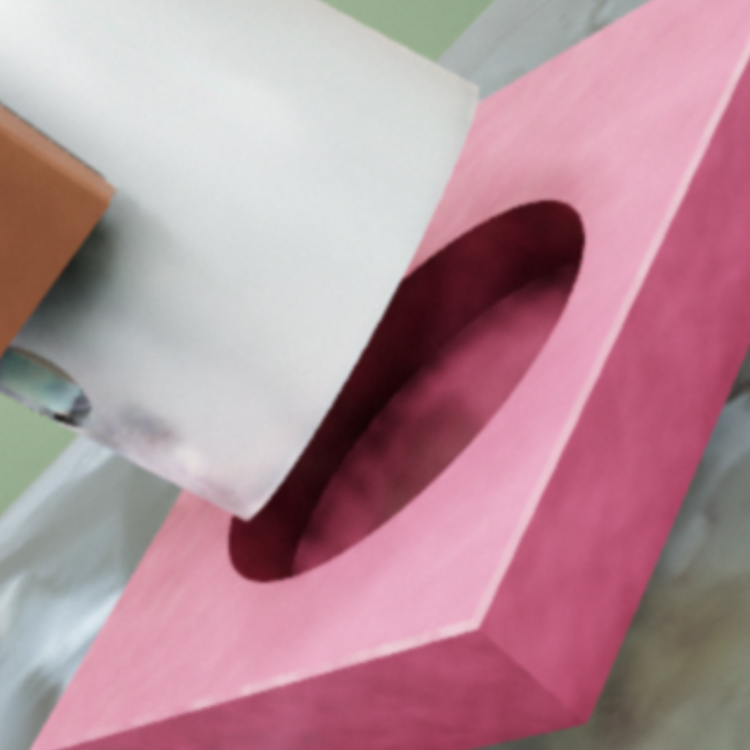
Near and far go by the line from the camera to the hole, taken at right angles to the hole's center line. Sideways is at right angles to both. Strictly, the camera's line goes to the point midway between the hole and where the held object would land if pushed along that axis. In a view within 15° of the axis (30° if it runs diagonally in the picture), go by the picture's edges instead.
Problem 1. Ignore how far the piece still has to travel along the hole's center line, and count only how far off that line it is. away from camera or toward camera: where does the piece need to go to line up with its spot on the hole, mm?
toward camera, 2.1 mm

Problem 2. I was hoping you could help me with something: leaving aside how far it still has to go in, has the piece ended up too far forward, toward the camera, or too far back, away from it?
back

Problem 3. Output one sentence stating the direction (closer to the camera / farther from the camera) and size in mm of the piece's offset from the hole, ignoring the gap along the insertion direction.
The piece is 2.1 mm farther from the camera.

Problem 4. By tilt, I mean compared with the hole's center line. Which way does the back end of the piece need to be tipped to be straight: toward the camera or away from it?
The back end needs to be tipped toward the camera.

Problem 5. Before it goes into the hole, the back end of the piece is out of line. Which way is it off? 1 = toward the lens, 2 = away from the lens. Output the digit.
2

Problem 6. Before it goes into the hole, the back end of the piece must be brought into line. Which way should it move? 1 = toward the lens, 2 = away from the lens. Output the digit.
1

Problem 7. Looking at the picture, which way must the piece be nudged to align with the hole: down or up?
Down

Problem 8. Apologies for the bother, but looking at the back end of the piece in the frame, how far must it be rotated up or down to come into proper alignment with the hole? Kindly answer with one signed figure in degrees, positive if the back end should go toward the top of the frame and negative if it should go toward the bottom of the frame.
+14°
